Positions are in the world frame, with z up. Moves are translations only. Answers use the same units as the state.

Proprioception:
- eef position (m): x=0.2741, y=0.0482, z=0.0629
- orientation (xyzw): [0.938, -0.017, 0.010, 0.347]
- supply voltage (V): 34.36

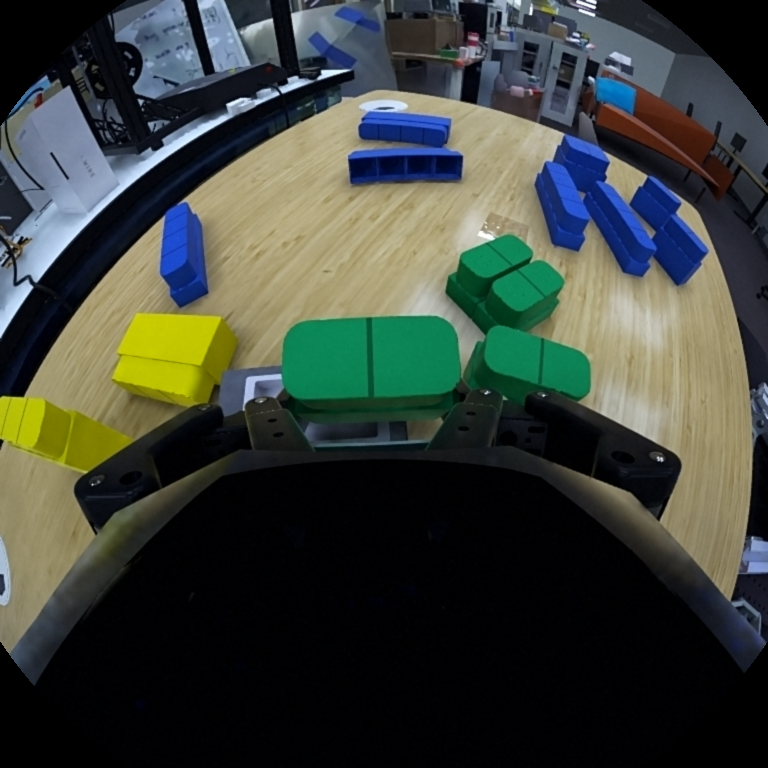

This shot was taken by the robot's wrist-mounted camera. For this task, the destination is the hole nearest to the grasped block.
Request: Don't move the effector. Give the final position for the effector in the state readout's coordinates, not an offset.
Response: x=0.2741, y=0.0482, z=0.0629
